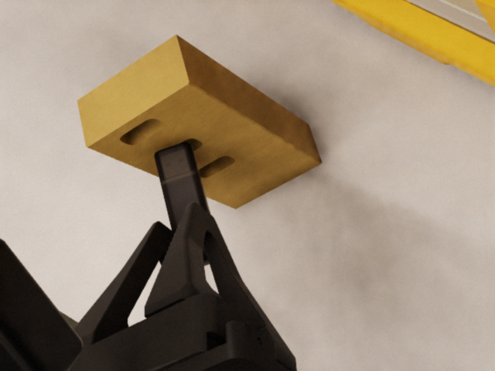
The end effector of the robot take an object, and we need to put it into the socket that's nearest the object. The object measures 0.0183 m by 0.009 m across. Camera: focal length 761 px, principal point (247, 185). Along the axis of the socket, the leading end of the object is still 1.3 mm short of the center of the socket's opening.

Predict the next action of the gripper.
Twist the object 22° counterclockwise, as seen from its back end. Shift the object 3.6 mm right and 5.2 mm farther from the camera. Then slide it straight in.
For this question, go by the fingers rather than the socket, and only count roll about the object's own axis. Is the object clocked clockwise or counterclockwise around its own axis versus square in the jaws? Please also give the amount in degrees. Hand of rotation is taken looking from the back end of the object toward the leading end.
23° clockwise
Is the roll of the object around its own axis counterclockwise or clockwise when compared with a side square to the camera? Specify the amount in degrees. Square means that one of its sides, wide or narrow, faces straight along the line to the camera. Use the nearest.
9° counterclockwise
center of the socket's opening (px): (181, 150)
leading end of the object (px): (172, 149)
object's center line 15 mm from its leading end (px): (180, 177)
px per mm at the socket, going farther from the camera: 1.0
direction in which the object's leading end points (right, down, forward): [-0.26, -0.87, 0.42]
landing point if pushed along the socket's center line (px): (172, 147)
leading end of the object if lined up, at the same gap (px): (181, 153)
